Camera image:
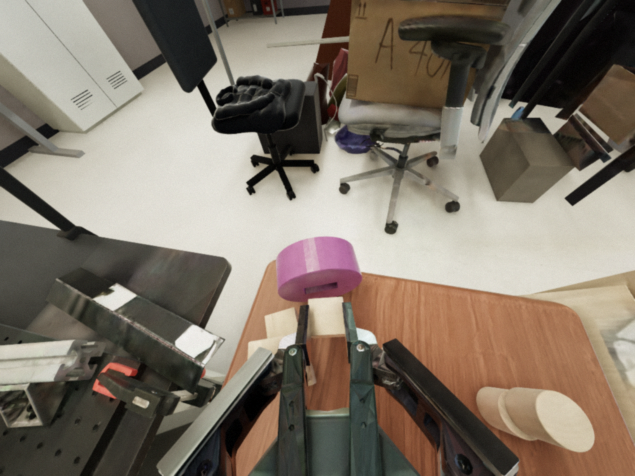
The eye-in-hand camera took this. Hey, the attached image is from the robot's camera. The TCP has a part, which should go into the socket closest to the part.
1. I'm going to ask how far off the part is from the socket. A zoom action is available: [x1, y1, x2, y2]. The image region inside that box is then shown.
[270, 260, 370, 360]
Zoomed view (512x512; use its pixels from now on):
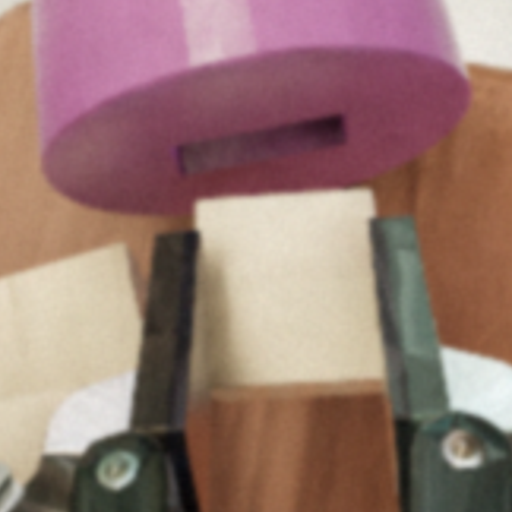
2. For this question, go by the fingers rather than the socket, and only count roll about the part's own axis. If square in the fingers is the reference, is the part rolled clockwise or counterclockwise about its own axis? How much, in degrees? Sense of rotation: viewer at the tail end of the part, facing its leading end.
0 degrees
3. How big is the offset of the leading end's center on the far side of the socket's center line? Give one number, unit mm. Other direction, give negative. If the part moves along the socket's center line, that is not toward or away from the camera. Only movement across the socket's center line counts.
-2.0
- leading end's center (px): (285, 205)
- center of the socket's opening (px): (260, 145)
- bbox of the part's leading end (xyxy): [194, 186, 372, 223]
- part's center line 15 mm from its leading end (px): (291, 296)
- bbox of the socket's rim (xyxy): [167, 112, 346, 176]
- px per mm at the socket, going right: 5.6
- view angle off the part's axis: 73 degrees
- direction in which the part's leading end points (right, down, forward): [-0.04, -0.83, 0.55]
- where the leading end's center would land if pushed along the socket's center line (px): (273, 139)
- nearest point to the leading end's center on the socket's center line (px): (272, 211)
